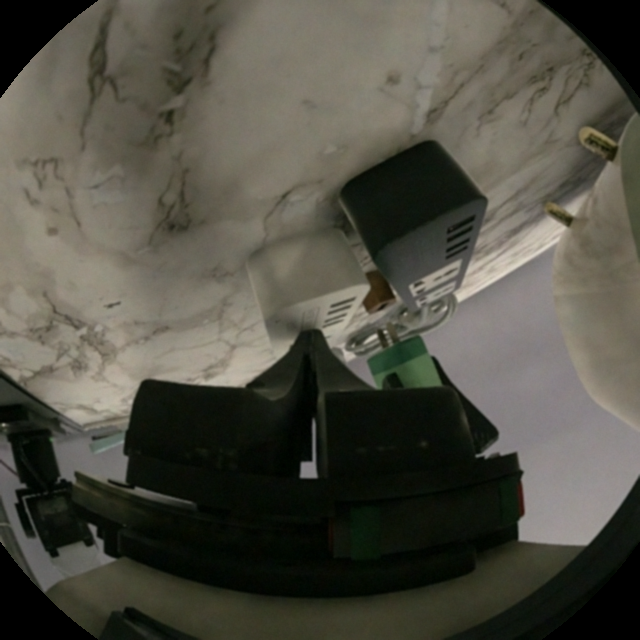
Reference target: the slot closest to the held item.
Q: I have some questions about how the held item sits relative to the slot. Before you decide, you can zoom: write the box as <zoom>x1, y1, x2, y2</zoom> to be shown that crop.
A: <zoom>310, 290, 440, 420</zoom>
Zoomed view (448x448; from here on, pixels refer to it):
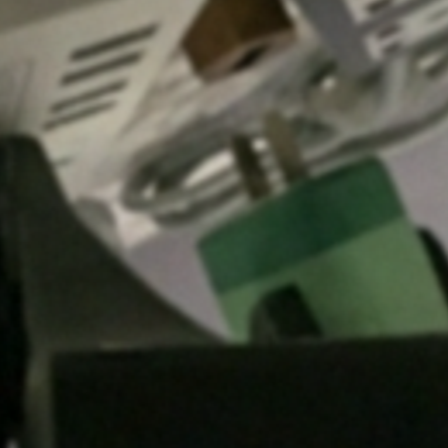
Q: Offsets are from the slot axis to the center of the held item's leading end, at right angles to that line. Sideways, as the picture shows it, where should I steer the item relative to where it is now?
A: Further right
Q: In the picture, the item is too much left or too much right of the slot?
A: Too much left
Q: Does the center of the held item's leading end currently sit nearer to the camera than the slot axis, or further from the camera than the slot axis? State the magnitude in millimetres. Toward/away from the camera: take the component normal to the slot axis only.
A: Unclear from this view: somewhere between 8.0 mm nearer and 7.0 mm further. I'd look again from closer, or from another side.
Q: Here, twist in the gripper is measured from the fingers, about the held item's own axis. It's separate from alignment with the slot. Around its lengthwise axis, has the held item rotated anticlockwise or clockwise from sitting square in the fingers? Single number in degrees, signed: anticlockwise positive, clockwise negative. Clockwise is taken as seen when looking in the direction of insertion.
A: -11
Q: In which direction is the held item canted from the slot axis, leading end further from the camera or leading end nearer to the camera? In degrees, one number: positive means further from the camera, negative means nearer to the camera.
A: 0
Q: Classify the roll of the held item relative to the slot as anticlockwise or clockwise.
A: clockwise
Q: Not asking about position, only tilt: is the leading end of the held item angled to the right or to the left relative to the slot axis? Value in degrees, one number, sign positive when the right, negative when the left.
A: 1
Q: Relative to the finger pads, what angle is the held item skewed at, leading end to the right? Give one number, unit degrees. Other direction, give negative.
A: 0
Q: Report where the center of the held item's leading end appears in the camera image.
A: [251, 123]
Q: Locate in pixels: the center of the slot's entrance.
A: [249, 58]
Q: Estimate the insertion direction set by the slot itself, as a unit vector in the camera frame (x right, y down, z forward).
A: [-0.36, -0.90, 0.26]
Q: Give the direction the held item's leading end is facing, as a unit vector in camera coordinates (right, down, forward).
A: [-0.35, -0.90, 0.26]
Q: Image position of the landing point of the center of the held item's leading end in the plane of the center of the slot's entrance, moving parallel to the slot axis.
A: [225, 66]
